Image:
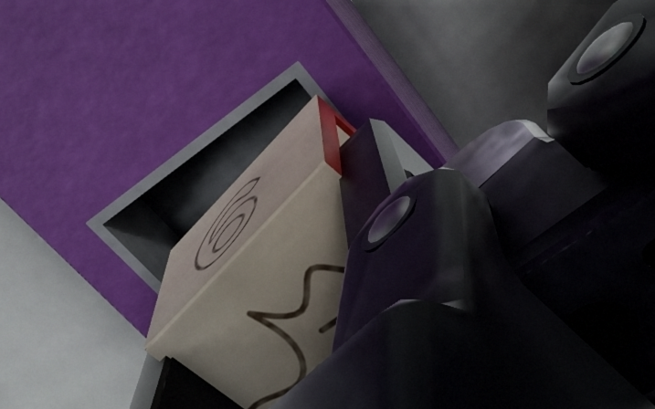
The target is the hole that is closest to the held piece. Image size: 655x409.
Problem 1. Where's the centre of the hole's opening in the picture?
(273, 239)
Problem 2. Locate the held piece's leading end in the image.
(319, 239)
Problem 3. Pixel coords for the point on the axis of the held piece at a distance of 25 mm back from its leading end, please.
(328, 317)
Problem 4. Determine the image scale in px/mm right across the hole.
6.9
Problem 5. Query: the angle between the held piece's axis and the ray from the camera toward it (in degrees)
22°
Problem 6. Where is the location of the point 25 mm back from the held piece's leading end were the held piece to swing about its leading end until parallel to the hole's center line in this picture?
(328, 335)
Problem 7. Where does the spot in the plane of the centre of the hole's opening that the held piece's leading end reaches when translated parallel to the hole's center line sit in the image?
(318, 223)
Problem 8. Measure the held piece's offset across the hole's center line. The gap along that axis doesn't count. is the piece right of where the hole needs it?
yes
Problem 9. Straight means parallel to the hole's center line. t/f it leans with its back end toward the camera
true
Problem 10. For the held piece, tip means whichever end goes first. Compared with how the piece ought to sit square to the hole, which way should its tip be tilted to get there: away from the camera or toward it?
Toward it
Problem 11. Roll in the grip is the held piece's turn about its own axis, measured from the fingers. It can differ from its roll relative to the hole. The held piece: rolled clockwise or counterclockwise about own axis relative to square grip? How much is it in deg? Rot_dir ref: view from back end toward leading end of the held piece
0°
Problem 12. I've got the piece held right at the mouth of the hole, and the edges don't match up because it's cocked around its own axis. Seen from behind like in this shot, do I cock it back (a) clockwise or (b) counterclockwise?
a
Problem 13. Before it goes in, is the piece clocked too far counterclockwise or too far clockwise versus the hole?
counterclockwise
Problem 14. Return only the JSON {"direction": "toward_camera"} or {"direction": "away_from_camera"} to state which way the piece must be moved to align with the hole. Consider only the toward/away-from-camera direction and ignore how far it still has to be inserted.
{"direction": "away_from_camera"}
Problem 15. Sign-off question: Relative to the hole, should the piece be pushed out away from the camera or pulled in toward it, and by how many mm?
Out away from the camera, 2 mm
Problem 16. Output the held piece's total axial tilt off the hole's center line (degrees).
6°
